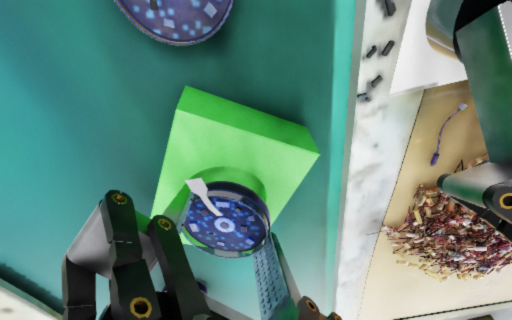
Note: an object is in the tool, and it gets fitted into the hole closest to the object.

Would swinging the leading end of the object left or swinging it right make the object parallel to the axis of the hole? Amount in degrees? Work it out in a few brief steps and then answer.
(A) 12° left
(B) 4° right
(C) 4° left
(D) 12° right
Leading end at (229, 210)
30 mm back along its center line: (219, 242)
If it were straight, that would be at (229, 244)
The difference has a component of 9.5 px left
At about 1.5 px/mm, that's 9.5 / 1.5 = 6.3 mm
Its rear end leans asin(6.3 / 30) = 12° that way, so its leading end points right
Answer: A
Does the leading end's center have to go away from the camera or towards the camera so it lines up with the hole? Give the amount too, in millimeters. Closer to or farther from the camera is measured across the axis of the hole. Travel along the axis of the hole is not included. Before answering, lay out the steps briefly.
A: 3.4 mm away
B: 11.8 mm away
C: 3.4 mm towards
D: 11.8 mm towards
Leading end at (229, 210), hole at (224, 199)
Gap along the axis ≈ 7.9 mm
Pushed straight in, it lands at (229, 202)
Its miss has a component of 3.0 px away from the camera
Scale that way ≈ 0.87 px/mm
Offset = 3.0 / 0.87 = 3.4 mm
Answer: C
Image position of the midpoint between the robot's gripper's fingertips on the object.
(225, 218)
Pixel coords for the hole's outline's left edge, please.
(180, 199)
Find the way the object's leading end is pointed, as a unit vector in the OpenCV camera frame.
[0.12, -0.54, 0.83]
